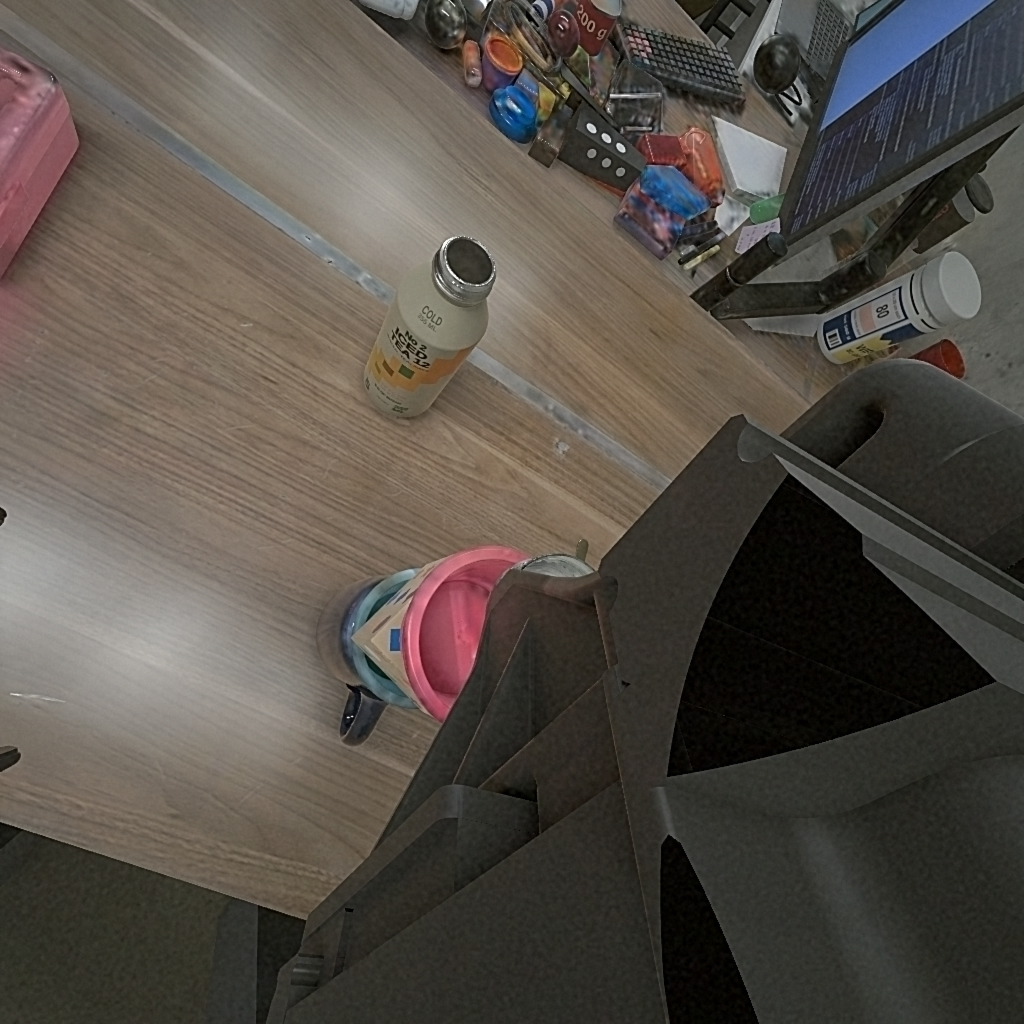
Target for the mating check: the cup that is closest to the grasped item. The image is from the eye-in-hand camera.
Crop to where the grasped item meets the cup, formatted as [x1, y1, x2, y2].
[350, 440, 700, 790]
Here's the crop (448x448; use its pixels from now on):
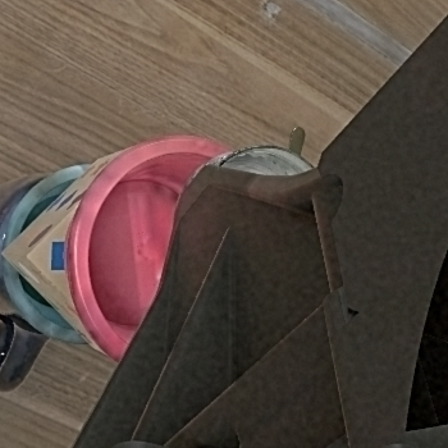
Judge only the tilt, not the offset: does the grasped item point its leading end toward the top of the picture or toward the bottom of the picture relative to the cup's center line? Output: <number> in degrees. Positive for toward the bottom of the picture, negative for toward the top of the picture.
-2
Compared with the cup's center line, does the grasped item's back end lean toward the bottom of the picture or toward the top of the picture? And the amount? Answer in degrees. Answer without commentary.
Down, 2 degrees
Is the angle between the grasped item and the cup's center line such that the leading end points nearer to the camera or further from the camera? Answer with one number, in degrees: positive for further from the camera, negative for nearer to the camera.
1
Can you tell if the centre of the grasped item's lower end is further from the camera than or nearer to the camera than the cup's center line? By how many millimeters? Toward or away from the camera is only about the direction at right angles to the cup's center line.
Nearer, 2.8 mm
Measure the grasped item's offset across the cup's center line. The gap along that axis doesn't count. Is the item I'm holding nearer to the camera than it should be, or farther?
It's nearer than it should be.
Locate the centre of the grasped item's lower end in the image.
(240, 227)
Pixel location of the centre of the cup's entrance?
(188, 253)
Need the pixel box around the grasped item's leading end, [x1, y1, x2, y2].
[170, 152, 304, 305]
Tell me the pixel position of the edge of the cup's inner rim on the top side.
(190, 152)
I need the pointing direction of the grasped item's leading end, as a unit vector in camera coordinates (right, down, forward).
[-0.41, 0.16, 0.90]
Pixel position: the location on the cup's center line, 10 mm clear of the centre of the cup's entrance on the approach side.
(202, 254)
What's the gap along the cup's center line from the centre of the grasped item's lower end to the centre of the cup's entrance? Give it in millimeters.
38.4 mm
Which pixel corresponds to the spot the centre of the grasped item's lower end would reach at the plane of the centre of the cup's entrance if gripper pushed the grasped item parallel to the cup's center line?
(179, 229)
